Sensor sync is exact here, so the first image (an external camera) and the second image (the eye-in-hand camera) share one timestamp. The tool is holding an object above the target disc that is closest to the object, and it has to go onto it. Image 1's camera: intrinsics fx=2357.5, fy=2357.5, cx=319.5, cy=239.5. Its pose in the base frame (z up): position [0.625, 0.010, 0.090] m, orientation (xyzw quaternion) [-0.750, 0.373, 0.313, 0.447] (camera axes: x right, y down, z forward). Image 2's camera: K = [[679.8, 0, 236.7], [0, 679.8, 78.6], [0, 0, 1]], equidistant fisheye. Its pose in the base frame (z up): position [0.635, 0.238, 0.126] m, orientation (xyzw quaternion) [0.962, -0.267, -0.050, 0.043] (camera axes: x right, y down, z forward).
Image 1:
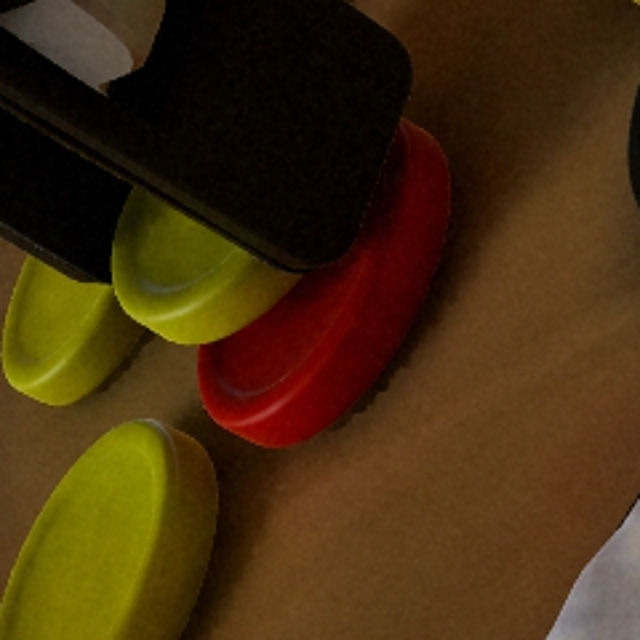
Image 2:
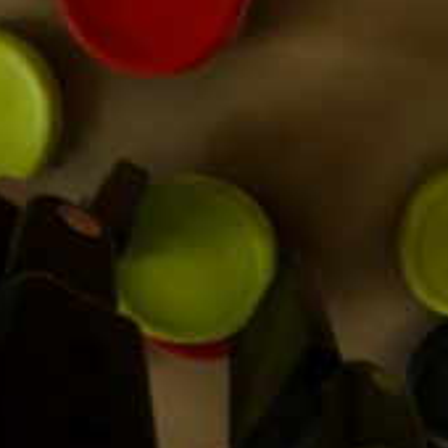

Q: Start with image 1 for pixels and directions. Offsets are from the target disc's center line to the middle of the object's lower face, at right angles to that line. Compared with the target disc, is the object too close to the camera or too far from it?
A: Too far

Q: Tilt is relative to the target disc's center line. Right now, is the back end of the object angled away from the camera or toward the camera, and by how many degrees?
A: Toward the camera, 5 degrees

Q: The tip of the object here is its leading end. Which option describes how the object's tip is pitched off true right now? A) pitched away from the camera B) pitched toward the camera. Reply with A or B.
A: A
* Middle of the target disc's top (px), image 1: x=293, y=261
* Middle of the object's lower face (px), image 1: x=265, y=194
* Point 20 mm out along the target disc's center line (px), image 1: x=104, y=159
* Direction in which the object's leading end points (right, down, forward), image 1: [0.73, 0.48, 0.48]
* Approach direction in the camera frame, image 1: [0.80, 0.44, 0.40]
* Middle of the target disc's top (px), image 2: x=200, y=291
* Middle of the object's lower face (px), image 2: x=190, y=256
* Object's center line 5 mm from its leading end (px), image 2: x=189, y=266
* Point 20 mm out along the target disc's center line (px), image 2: x=186, y=340
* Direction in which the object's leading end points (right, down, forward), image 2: [-0.04, -0.13, 0.99]
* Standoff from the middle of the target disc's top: 0.2 cm
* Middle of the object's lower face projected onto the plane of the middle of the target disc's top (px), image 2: x=192, y=251
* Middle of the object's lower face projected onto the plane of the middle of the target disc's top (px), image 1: x=287, y=206

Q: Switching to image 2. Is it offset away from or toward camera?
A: Toward
